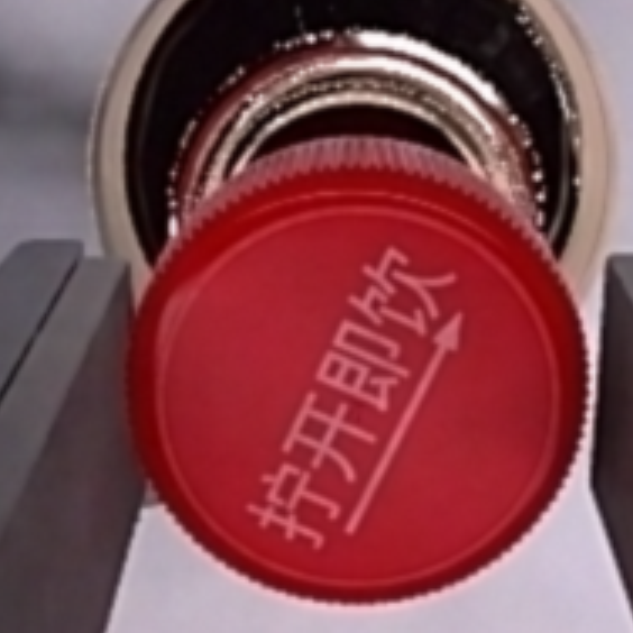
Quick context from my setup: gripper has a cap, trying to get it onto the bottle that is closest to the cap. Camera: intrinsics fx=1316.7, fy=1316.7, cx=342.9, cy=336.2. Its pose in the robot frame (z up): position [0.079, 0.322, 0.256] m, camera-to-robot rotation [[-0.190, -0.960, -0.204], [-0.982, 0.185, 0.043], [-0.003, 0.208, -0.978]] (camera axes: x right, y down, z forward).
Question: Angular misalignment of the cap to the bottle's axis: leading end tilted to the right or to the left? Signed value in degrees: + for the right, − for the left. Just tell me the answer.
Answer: 0
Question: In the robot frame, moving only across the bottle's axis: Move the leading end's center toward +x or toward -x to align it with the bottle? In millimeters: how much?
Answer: 5.8 mm +x
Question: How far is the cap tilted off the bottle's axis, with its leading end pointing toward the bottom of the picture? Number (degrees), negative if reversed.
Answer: -4
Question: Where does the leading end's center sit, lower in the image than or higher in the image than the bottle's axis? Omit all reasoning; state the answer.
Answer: lower
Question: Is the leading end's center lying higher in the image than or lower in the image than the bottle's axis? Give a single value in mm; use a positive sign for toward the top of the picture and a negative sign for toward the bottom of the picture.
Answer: -6.0
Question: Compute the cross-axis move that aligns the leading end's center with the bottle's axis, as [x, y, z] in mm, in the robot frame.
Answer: [5.8, -1.3, 0.0]
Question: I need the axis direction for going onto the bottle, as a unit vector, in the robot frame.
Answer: [0.00, 0.00, -1.00]
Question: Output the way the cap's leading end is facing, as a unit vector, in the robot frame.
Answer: [0.07, -0.01, -1.00]
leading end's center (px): (355, 346)
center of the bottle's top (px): (358, 251)
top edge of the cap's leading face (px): (356, 135)
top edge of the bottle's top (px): (358, 77)
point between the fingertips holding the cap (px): (367, 373)
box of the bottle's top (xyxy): [190, 79, 528, 414]
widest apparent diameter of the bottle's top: 339 px
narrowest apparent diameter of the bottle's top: 331 px
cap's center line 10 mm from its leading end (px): (357, 391)
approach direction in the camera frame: [0.00, -0.21, 0.98]
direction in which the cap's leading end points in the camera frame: [0.00, -0.28, 0.96]
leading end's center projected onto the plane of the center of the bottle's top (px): (355, 330)
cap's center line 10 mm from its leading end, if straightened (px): (356, 380)
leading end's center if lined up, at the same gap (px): (358, 262)
